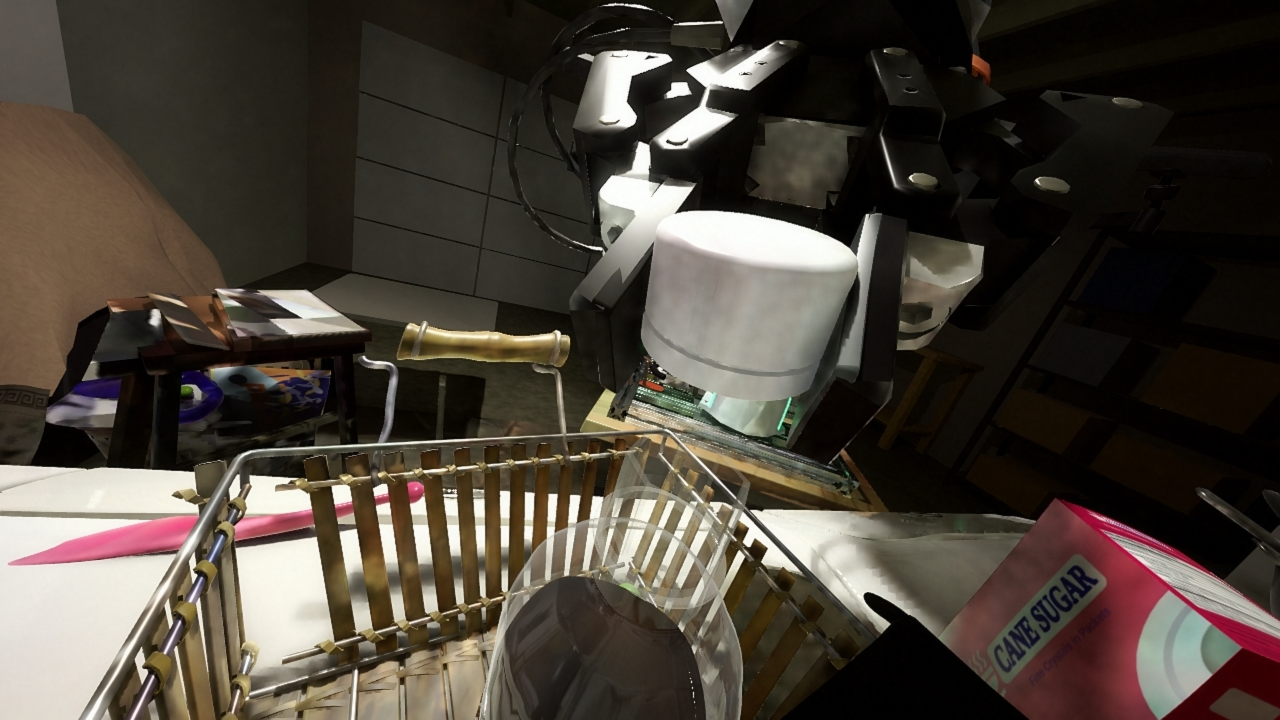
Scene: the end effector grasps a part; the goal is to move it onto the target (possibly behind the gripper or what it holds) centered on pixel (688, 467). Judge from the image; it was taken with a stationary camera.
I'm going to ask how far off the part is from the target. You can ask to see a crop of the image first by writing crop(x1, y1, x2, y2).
crop(490, 150, 920, 580)
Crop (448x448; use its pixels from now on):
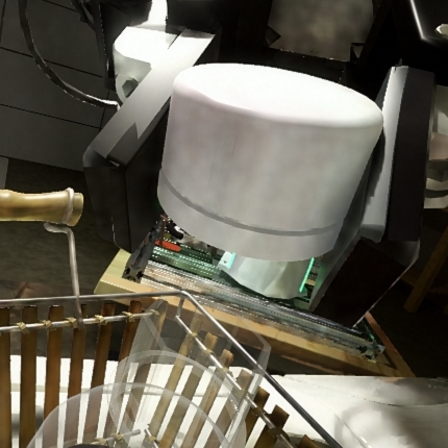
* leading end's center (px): (245, 202)
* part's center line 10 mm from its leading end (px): (260, 148)
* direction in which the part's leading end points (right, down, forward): [-0.10, 0.84, 0.54]
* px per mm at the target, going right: 5.2
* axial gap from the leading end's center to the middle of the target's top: 27.2 mm
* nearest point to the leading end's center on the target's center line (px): (254, 202)
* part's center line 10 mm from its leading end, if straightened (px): (266, 146)
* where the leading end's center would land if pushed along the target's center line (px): (197, 334)
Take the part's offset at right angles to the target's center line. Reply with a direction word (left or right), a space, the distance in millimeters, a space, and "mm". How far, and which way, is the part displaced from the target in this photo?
left 1.4 mm
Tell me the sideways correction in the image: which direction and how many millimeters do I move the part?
Right, 1.4 mm
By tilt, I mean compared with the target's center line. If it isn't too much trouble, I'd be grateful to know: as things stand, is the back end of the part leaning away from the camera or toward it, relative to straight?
Toward
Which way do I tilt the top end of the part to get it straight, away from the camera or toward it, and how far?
Away from the camera, 17 degrees
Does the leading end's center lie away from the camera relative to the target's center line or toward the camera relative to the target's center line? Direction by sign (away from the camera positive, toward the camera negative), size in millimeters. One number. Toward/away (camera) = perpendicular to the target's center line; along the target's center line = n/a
-2.8
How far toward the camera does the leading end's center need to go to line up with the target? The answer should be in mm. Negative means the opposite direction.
-2.8
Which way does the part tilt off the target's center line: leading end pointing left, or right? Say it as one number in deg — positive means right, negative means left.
5
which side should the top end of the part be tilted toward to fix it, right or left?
right
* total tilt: 17°
